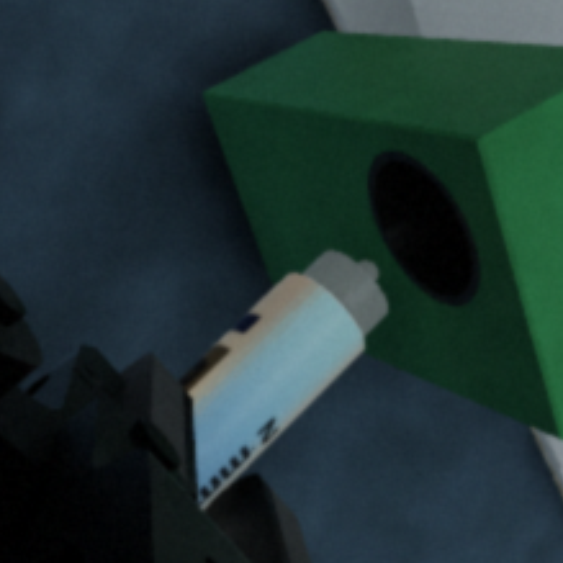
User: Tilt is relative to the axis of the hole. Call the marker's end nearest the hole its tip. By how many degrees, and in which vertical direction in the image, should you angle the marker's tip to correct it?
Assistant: 13° down

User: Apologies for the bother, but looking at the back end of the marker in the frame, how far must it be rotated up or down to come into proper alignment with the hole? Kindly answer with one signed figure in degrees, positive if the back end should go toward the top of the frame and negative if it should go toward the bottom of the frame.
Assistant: +13°

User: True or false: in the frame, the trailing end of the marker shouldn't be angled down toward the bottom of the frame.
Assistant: True

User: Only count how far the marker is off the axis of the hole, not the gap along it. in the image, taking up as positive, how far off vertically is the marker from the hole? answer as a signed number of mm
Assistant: -0.8 mm

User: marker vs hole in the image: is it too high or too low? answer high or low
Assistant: low

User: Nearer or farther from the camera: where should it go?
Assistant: nearer

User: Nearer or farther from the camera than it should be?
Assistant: farther

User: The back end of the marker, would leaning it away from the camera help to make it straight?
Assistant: No

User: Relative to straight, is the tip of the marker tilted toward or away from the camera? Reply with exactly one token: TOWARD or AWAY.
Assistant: TOWARD
